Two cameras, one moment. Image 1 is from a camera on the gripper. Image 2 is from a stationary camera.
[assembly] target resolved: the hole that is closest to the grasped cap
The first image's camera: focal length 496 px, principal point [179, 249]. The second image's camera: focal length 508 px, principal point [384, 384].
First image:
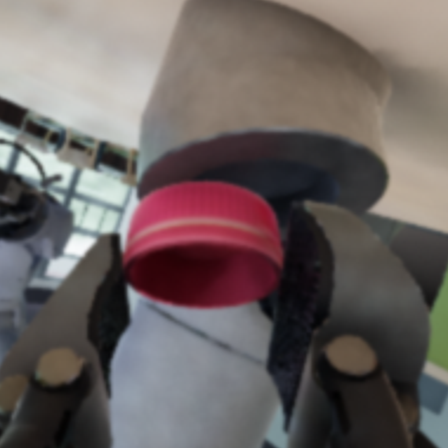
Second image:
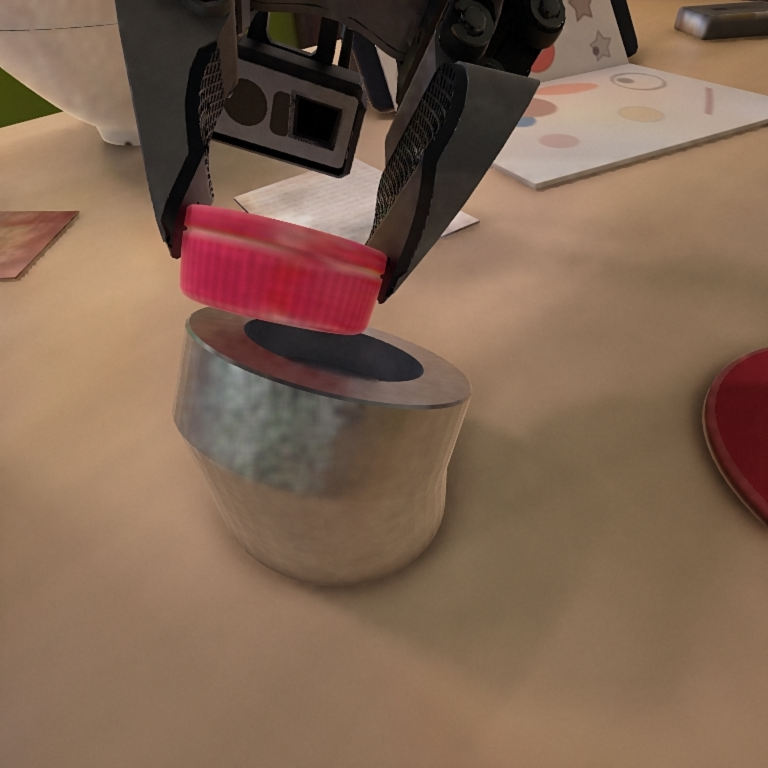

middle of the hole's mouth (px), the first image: [258, 199]
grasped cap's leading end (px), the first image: [203, 221]
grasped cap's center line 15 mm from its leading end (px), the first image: [202, 270]
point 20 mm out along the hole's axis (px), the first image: [260, 270]
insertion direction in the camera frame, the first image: [0.02, -0.94, 0.35]
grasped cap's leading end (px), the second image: [275, 315]
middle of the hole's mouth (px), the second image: [336, 346]
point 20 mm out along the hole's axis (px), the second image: [357, 260]
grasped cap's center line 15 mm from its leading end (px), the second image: [289, 245]
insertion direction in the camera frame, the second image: [-0.26, 0.92, 0.30]
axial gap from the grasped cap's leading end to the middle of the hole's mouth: 4.8 mm
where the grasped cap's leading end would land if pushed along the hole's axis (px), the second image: [271, 336]
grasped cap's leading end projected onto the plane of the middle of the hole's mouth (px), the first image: [203, 205]

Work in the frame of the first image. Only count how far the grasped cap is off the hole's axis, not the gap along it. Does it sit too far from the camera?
Yes.

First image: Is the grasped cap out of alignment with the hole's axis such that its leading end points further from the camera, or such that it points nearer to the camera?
further

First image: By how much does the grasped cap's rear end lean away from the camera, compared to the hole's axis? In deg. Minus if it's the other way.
-8

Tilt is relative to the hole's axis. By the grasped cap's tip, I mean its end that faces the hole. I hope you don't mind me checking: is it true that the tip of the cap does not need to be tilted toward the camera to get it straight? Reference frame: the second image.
Yes

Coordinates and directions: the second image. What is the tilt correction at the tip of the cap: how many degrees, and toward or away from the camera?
8° away from the camera

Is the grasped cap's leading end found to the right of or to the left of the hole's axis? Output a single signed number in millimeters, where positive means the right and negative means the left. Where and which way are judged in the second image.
-14.5
